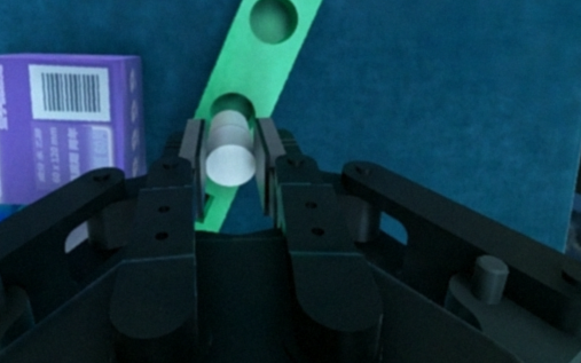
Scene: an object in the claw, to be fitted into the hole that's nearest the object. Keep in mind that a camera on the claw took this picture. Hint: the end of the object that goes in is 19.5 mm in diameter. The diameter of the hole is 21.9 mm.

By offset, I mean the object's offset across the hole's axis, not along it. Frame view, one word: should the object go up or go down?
up
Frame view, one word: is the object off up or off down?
down
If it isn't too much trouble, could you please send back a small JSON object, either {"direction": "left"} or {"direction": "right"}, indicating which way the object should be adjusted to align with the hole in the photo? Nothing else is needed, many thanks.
{"direction": "right"}
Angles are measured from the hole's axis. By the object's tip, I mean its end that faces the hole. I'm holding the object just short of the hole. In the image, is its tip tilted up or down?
Up
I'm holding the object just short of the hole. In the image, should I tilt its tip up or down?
Down
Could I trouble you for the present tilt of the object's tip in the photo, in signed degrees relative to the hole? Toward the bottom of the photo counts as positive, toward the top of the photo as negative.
-20°
